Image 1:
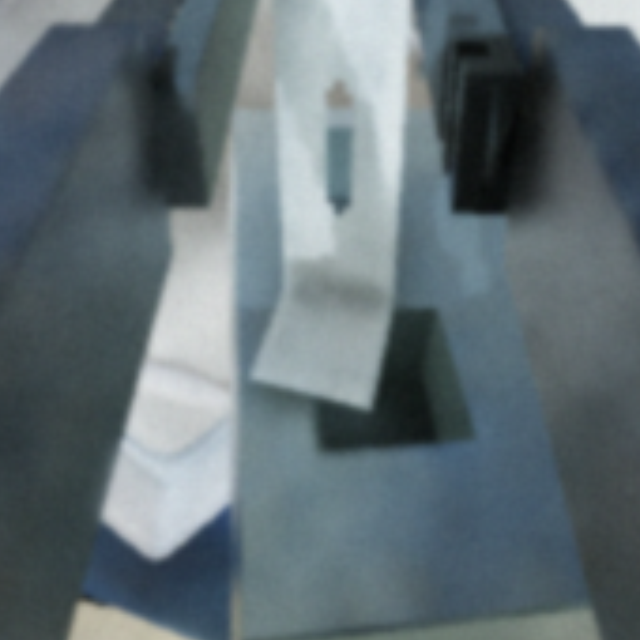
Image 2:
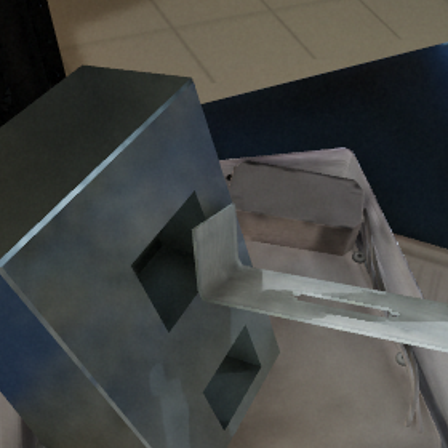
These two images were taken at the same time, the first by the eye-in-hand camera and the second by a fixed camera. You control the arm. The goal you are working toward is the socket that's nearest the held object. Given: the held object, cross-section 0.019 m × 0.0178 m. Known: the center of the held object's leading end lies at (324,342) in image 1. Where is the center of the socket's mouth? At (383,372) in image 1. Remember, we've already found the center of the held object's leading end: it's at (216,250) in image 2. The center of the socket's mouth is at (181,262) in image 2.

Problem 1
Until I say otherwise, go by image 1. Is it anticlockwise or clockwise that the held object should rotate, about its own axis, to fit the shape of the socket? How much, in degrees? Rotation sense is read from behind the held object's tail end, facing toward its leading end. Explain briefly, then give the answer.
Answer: Across its leading end, its midline runs from (269,329) to (382,356)
Matched to the socket, that would run from (266,349) to (382,336)
So it's rolled about 22° clockwise
Final answer: Anticlockwise, 22 deg

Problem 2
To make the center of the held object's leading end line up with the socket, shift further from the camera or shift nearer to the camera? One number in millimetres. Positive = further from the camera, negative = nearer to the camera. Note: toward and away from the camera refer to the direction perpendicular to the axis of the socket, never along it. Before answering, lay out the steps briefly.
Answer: Image 1: leading end at (324,342), socket at (383,372)
Image 2: leading end at (216,250), socket at (181,262)
Let g be the gap along the axis, d the offset away from image 1's camera, and s the offset to the right in image 1
s ≈ -10.0 mm
In image 1 it looks 1.9 mm out along the axis: 0.58 g + 0.81 d + 0.05 s = 1.9
In image 2 it looks 7.0 mm out along the axis: 0.82 g + 0.35 d - 0.46 s = 7.0
Solving: g = 2.4 mm, d = 1.2 mm
Final answer: -1.2

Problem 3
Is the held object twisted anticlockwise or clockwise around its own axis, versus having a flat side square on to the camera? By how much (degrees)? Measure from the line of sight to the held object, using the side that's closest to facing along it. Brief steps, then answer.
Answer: Across its leading end, its midline runs from (269,329) to (382,356)
Square to the camera, that would run from (266,343) to (383,342)
So it's rolled about 16° clockwise
Final answer: Clockwise, 16 deg

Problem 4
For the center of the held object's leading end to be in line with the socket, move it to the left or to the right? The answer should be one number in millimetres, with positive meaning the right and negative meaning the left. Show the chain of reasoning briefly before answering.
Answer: Leading end at (324,342), socket at (383,372)
Gap along the axis ≈ 2.6 mm
Pushed straight in, it lands at (323,352)
Its miss has a component of 62.0 px to the left
Scale that way ≈ 6.23 px/mm
Offset = 62.0 / 6.23 = 10.0 mm
Final answer: 10.0

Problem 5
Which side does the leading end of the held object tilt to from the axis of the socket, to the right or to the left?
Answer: Right

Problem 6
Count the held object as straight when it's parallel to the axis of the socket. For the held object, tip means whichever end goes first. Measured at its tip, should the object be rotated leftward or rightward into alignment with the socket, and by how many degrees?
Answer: Leftward, 5°

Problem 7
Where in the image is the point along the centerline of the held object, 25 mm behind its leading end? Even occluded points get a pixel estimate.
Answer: (324,229)

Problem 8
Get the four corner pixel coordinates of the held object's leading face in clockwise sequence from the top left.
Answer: (286,285), (392,310), (370,409), (250,378)

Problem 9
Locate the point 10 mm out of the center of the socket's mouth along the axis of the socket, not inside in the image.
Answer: (390,331)

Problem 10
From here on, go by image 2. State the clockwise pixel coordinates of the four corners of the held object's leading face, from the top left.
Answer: (191,229), (232,202), (236,267), (198,299)

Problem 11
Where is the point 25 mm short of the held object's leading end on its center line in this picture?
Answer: (312,267)

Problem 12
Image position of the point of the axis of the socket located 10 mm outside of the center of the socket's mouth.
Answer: (218,272)

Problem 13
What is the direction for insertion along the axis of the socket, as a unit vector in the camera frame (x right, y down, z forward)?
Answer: [-0.91, -0.23, 0.35]

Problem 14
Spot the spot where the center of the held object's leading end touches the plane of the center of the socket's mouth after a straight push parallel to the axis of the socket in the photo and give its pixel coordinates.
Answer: (207,247)

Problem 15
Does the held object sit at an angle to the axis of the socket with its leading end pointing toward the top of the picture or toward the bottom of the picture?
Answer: Down

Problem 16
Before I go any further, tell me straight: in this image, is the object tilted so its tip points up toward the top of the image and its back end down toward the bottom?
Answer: No
